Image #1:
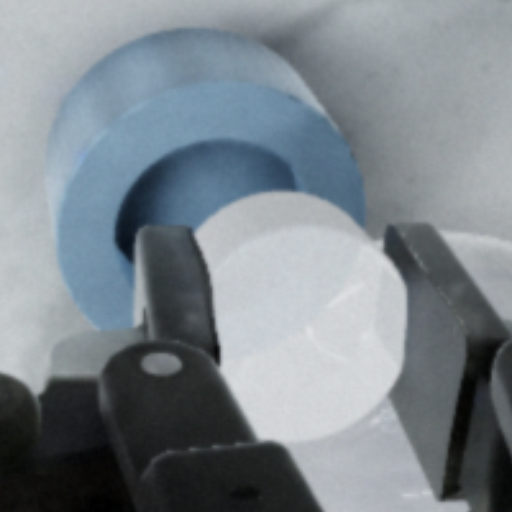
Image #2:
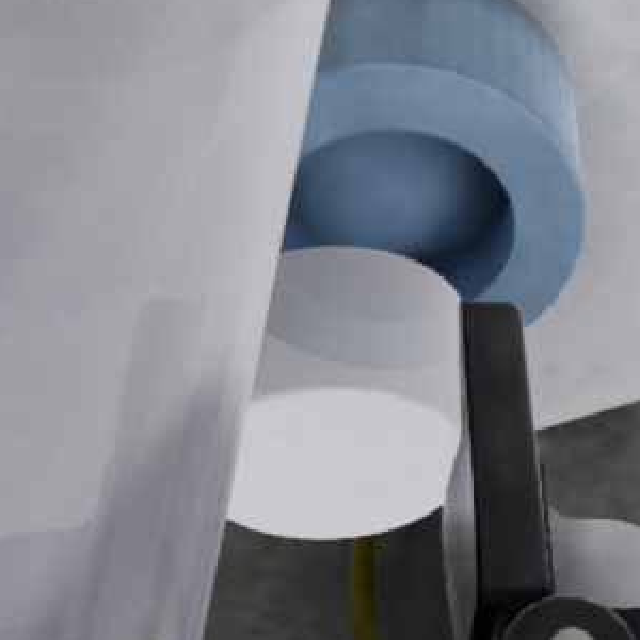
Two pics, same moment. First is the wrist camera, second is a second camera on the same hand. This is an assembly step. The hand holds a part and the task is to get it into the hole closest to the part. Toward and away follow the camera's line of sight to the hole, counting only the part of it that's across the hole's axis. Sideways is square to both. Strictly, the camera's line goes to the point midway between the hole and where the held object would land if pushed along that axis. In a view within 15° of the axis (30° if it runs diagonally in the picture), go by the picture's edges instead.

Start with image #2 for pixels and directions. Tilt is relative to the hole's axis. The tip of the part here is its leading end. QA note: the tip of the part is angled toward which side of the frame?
Left
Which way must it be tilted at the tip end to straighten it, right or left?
right
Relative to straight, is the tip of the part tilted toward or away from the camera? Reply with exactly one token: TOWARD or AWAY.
TOWARD
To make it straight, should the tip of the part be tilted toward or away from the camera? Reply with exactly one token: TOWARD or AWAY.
AWAY
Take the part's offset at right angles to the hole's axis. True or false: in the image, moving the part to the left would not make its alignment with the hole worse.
False
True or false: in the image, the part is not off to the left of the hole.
False
